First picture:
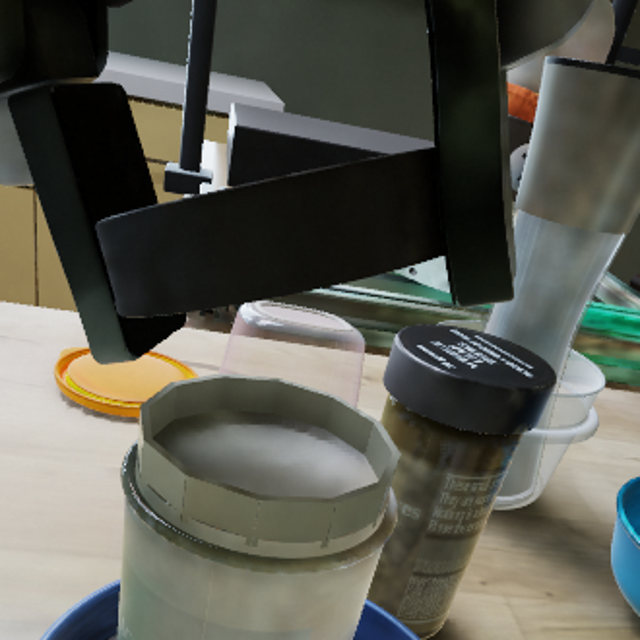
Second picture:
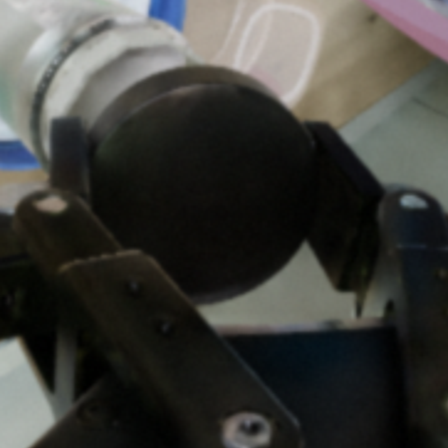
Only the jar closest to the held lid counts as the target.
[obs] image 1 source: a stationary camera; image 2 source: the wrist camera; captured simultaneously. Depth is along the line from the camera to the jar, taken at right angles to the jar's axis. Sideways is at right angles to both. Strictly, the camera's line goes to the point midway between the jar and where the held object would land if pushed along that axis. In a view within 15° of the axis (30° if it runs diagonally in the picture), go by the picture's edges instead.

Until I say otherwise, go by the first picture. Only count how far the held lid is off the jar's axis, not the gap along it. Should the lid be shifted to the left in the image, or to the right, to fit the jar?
It should be shifted to the right.
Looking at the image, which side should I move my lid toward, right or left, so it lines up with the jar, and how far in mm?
Right, 2 mm
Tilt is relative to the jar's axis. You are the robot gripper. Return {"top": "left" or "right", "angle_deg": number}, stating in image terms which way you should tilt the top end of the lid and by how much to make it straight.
{"top": "right", "angle_deg": 21.2}
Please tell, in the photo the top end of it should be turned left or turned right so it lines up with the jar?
right
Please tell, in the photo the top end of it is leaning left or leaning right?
left
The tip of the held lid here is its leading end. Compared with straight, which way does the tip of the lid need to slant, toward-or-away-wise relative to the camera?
Away from the camera
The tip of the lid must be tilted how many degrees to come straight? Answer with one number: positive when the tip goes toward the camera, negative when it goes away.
-10.5°
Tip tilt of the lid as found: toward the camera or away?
As found, the tip is tilted 10.5° toward the camera.
